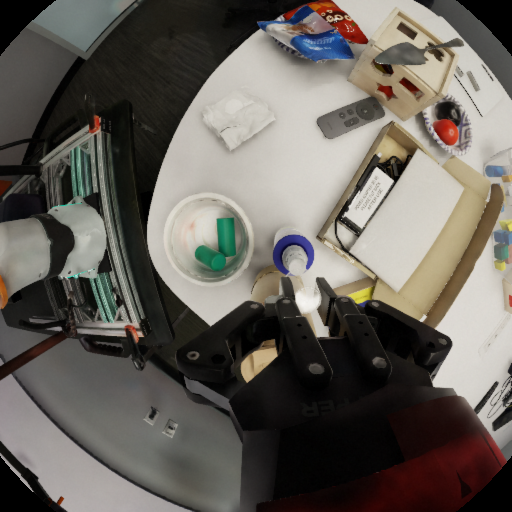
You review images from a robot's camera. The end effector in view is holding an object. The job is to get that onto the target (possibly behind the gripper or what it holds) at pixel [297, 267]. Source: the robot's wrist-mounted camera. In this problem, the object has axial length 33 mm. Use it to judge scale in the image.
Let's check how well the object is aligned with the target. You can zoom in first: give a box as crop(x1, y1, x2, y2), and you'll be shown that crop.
crop(250, 210, 350, 310)
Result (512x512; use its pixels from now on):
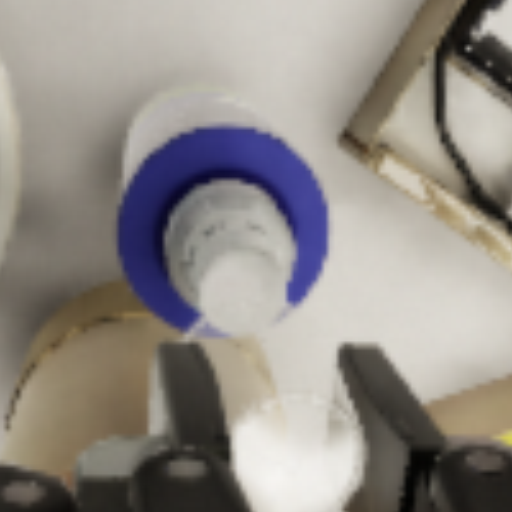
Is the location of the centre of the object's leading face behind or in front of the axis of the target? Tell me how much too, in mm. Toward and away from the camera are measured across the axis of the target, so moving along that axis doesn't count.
Behind, 4.5 mm
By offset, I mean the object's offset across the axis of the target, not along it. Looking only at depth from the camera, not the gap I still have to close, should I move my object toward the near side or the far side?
Toward the near side.
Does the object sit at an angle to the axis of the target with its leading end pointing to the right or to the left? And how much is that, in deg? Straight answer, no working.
Left, 4°
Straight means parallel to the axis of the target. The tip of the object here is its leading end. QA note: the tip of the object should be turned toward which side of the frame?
Right
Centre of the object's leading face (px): (252, 379)
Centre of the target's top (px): (242, 292)
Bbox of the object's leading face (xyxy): [168, 297, 334, 456]
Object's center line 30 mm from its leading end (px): (287, 455)
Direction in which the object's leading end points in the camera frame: [0.02, -0.23, 0.97]
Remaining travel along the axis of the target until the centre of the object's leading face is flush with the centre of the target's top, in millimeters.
Hard to tell from this far: roughly 22 to 44 mm. A closer look would settle it.
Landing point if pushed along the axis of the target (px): (236, 317)
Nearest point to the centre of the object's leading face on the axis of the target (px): (259, 349)
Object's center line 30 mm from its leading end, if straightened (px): (271, 452)
